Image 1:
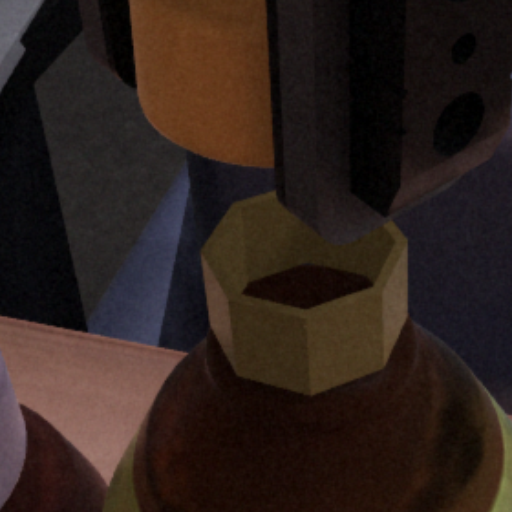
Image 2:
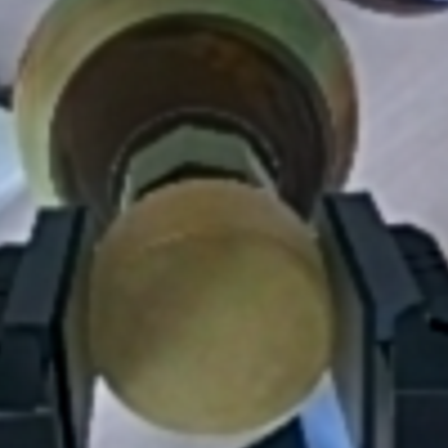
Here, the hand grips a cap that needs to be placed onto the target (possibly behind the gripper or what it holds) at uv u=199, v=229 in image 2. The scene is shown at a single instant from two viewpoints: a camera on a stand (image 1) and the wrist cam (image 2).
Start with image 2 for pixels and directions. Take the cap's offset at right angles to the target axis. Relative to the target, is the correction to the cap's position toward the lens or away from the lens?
Away from the lens

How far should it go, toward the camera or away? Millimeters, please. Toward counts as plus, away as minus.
-1.9 mm

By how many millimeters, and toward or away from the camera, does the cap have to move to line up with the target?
1.9 mm away from the camera.

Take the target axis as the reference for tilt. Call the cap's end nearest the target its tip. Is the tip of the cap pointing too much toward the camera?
Yes

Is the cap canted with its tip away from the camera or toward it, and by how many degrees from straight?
Tip toward the camera, 3°
